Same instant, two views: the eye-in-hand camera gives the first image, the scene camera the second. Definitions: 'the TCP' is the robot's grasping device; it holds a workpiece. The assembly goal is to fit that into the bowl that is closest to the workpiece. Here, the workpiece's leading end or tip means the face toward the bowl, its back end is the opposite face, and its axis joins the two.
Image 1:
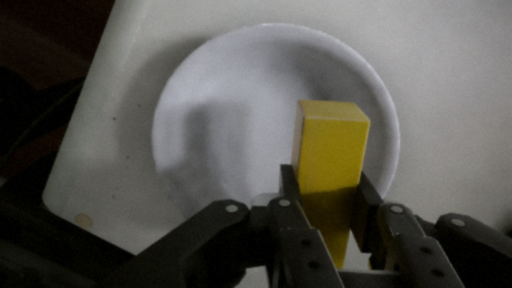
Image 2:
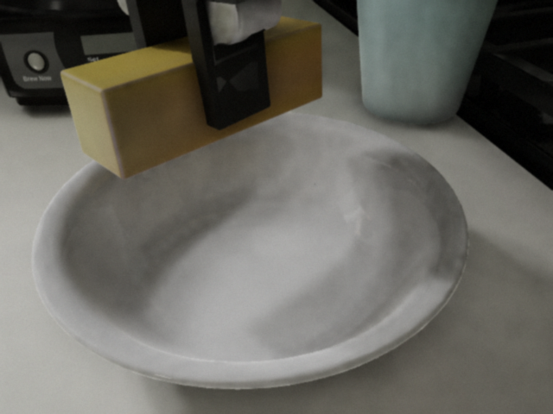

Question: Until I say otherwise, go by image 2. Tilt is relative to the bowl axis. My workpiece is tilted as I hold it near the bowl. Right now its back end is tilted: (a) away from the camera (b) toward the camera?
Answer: a
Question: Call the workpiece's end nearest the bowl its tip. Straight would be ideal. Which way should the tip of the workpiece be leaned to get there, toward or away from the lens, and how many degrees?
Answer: Away from the lens, 4°
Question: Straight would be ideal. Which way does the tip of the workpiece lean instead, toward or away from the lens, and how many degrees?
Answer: Toward the lens, 4°
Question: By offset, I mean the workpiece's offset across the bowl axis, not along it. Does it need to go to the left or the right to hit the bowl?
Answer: right
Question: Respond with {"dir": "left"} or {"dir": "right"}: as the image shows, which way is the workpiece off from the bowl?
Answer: {"dir": "left"}
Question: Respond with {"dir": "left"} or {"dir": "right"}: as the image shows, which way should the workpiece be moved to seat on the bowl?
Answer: {"dir": "right"}
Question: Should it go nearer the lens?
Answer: Yes
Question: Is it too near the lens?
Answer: No
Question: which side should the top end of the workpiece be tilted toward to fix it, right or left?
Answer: right
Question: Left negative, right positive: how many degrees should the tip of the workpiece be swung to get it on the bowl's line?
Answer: -2°
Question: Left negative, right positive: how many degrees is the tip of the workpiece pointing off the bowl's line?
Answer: 2°
